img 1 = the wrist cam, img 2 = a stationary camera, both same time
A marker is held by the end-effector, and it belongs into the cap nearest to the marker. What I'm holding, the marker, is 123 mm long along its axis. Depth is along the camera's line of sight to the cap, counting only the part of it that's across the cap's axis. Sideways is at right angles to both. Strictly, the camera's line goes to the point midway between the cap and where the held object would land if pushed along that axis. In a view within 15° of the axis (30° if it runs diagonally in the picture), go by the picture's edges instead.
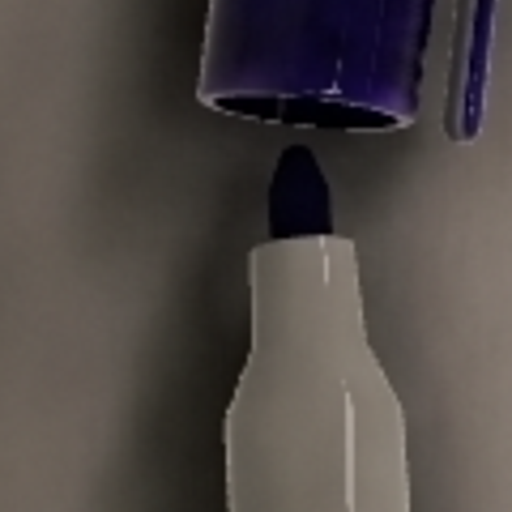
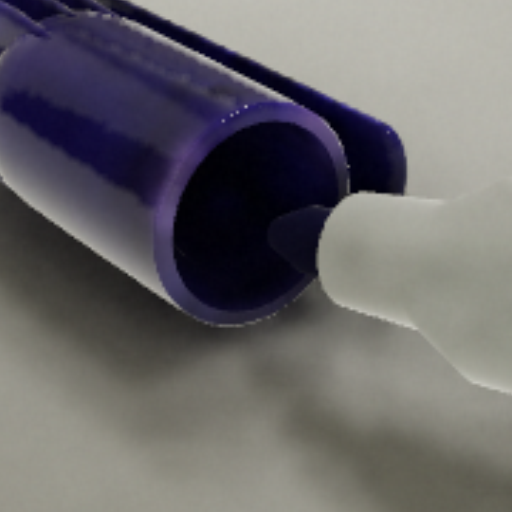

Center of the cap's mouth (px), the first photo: (305, 111)
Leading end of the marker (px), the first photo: (295, 143)
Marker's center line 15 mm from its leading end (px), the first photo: (308, 352)
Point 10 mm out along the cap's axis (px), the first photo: (285, 251)
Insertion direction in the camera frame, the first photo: [0.13, -0.99, -0.09]
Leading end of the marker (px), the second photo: (272, 231)
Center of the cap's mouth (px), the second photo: (256, 217)
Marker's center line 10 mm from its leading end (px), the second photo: (387, 256)
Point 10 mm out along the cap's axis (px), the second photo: (349, 271)
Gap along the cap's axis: 2.3 mm
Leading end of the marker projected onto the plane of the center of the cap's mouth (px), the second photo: (252, 219)
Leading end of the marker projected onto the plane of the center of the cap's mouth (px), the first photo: (300, 110)

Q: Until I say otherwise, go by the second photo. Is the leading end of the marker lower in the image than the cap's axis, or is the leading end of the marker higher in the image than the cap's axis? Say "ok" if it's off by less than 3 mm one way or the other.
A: ok

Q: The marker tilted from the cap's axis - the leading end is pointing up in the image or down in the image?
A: Down

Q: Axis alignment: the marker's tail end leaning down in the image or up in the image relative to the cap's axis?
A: Up

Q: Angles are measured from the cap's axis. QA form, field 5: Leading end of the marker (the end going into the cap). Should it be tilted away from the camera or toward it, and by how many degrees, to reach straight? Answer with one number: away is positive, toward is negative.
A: 3°

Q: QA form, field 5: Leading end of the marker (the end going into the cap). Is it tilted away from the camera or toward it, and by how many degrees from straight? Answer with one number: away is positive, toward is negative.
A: -3°
